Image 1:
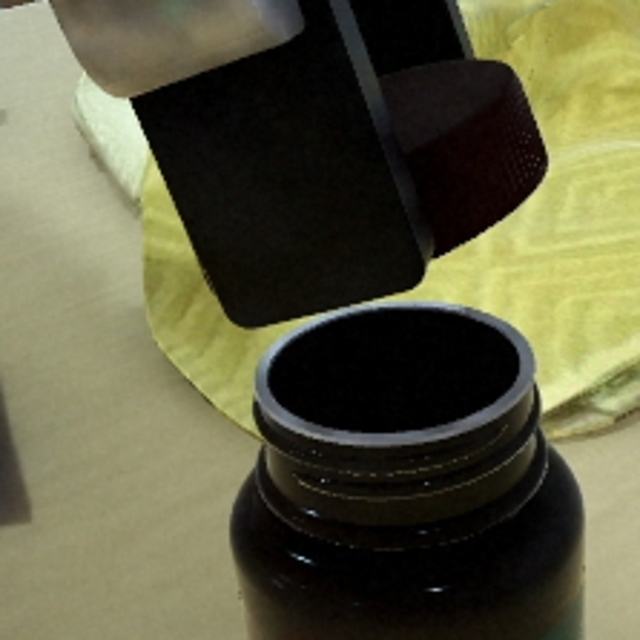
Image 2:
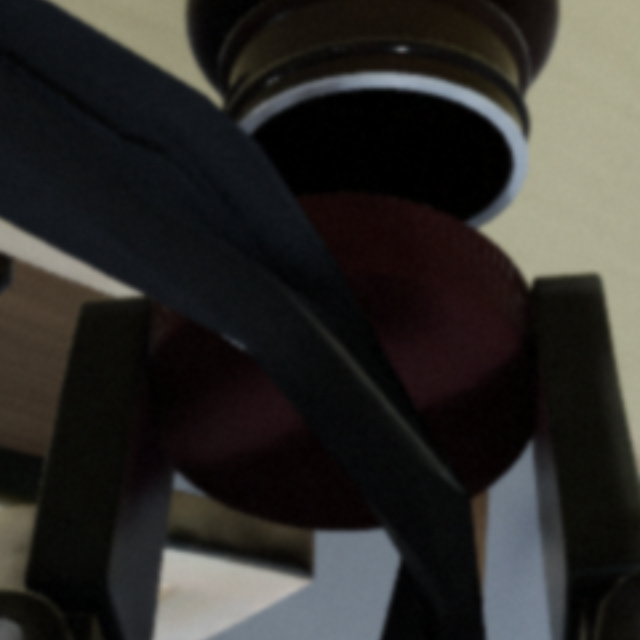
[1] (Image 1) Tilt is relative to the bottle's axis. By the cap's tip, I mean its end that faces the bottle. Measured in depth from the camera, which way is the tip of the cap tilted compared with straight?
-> Toward the camera

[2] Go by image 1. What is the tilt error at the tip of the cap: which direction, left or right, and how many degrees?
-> Right, 16°

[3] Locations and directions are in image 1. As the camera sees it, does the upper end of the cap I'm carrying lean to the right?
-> No

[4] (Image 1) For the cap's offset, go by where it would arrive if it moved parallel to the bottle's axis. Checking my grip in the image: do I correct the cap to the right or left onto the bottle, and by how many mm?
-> Right, 0.7 mm

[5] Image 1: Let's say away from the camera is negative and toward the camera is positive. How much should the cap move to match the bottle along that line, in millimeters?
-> -3.6 mm
